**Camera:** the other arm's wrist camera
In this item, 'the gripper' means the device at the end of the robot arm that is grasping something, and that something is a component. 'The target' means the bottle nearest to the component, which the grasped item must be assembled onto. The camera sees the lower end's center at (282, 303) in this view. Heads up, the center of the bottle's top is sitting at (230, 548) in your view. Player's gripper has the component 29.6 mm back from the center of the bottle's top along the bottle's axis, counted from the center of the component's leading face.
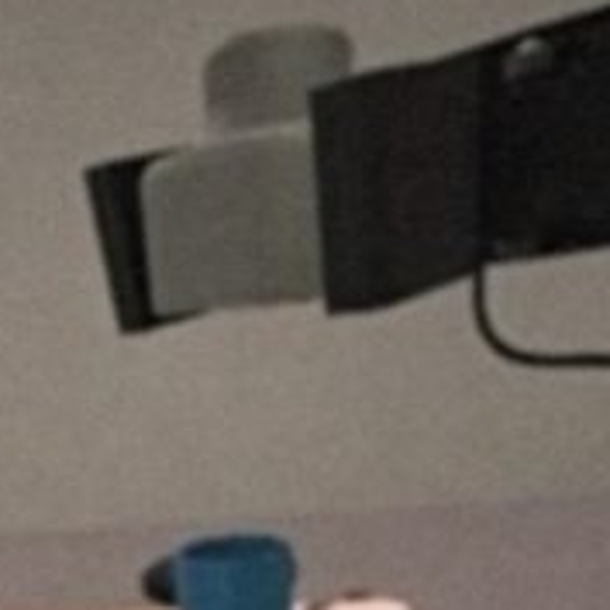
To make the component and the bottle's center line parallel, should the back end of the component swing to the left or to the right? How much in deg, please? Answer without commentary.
0°
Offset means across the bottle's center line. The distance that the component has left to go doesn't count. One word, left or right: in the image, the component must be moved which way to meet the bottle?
left
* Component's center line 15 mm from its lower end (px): (278, 149)
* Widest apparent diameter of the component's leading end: 261 px
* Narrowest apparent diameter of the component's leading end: 3 px
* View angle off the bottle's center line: 76°
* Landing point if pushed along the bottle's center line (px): (289, 540)
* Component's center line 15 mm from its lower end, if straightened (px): (277, 149)
